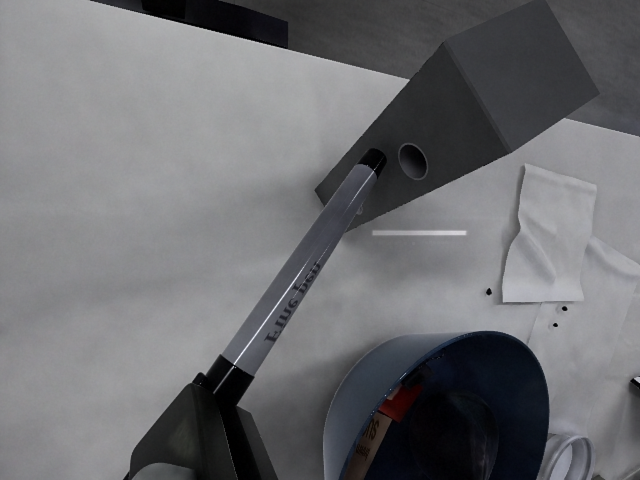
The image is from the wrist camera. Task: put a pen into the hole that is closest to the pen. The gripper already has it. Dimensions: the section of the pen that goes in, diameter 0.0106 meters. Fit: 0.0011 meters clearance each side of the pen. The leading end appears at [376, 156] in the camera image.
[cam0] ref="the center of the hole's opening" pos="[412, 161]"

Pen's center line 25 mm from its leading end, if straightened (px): [323, 185]
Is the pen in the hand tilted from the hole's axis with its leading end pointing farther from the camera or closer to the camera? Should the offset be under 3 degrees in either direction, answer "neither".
Farther
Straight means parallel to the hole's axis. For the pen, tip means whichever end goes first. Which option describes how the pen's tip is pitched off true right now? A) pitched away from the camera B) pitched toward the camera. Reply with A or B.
A
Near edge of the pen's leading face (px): [383, 151]
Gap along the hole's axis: 4 mm
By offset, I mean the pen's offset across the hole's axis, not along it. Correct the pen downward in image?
Yes
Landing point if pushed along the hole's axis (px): [385, 151]
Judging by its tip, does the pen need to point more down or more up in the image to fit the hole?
down
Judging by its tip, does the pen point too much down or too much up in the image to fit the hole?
up
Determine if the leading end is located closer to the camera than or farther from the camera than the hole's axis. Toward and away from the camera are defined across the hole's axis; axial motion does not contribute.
Farther
